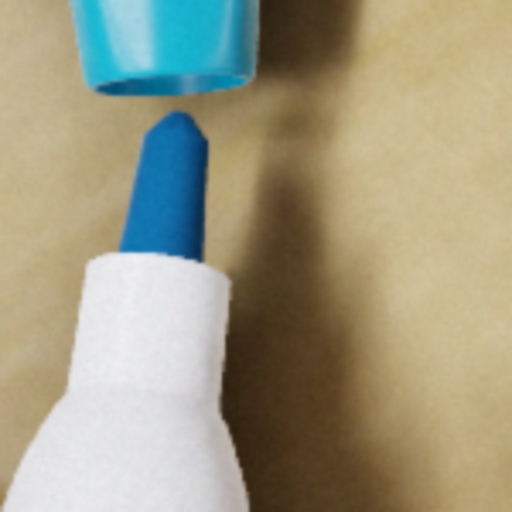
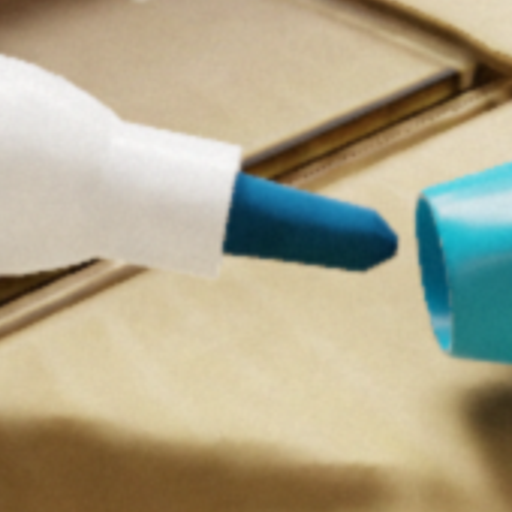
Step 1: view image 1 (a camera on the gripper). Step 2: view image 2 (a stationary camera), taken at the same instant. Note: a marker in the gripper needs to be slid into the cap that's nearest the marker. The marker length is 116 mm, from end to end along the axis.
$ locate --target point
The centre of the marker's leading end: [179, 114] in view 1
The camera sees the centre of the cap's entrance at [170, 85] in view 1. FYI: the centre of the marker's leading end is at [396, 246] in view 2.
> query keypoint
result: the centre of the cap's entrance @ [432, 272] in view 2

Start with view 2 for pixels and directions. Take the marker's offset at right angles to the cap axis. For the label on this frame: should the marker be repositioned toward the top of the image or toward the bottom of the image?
Bottom

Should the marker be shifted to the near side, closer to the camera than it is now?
No

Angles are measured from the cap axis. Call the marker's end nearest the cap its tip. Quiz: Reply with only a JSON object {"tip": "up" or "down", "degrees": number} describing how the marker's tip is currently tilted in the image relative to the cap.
{"tip": "down", "degrees": 18}

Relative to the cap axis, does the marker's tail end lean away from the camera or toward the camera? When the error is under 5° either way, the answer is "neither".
neither
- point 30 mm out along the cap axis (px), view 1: [197, 498]
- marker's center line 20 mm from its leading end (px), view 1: [144, 387]
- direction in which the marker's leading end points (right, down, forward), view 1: [0.11, -0.96, 0.26]
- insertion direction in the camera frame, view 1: [-0.06, -1.00, 0.00]
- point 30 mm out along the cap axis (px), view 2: [31, 313]
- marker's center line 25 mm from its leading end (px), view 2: [61, 179]
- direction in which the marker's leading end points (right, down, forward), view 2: [0.96, 0.18, -0.21]
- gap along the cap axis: 2.5 mm
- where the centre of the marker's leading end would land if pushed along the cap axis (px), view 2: [432, 242]
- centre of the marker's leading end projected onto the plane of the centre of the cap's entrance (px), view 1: [177, 79]

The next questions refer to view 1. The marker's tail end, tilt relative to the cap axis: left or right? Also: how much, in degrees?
left, 10°

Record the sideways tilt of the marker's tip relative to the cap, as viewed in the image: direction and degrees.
Right, 10°
